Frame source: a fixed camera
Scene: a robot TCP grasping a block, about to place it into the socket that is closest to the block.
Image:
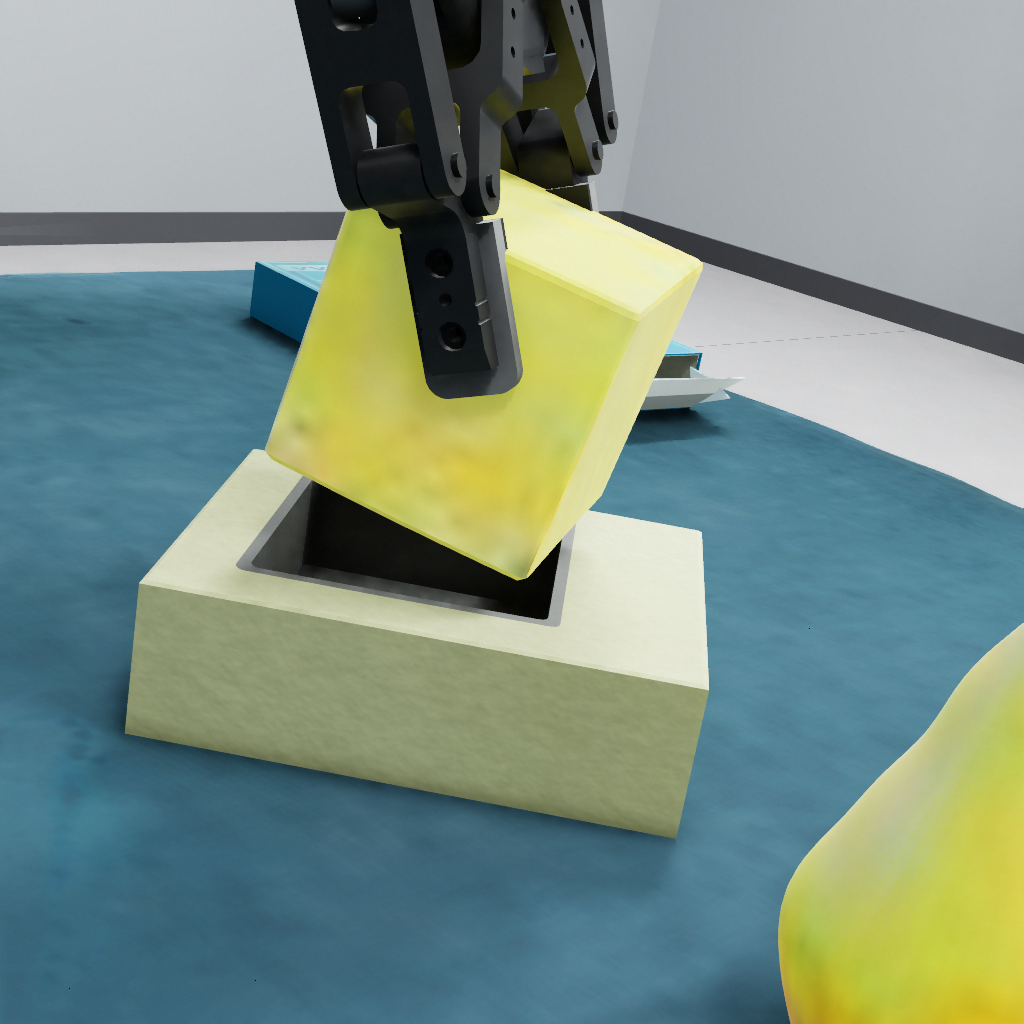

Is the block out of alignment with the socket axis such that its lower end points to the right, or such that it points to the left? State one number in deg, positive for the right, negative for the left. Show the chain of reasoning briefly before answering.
Lower end at [440, 480]
50 mm back along its center line: [508, 302]
If it were straight, that would be at [470, 287]
The difference has a component of 38.8 px to the right
At about 4.12 px/mm, that's 38.8 / 4.12 = 9.4 mm
Its tail end leans asin(9.4 / 50) = 11° that way, so its lower end points to the left
Final answer: -11
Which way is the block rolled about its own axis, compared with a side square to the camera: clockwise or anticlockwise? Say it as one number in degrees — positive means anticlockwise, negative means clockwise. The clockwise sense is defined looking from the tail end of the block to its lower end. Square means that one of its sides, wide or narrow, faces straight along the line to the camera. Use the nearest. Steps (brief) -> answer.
Across its lower end, its midline runs from [322, 422] to [563, 539]
Square to the camera, that would run from [312, 431] to [568, 528]
So it's rolled about 13° clockwise
Final answer: -13
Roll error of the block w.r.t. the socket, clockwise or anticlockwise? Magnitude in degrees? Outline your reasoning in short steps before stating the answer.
Across its lower end, its midline runs from [322, 422] to [563, 539]
Matched to the socket, that would run from [312, 431] to [568, 529]
So it's rolled about 13° clockwise
Final answer: 13° clockwise
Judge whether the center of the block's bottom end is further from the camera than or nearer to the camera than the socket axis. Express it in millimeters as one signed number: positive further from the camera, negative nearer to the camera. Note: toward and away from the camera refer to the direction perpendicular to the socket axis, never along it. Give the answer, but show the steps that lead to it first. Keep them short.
Lower end at [440, 480], socket at [419, 542]
Gap along the axis ≈ 17.9 mm
Pushed straight in, it lands at [430, 545]
Its miss has a component of 1.3 px nearer to the camera
Scale that way ≈ 1.37 px/mm
Offset = 1.3 / 1.37 = 0.9 mm
Final answer: -0.9
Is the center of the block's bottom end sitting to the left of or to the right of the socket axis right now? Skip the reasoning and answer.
right
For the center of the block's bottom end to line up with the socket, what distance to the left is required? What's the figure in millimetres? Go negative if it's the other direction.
+2.9
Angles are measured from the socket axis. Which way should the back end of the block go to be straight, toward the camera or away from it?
Away from the camera, by 5°.
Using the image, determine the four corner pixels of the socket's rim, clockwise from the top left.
[311, 475], [566, 522], [547, 621], [249, 566]
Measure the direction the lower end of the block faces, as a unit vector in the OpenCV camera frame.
[-0.34, 0.85, 0.39]
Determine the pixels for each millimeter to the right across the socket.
3.9
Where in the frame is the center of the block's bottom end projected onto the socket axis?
[429, 477]
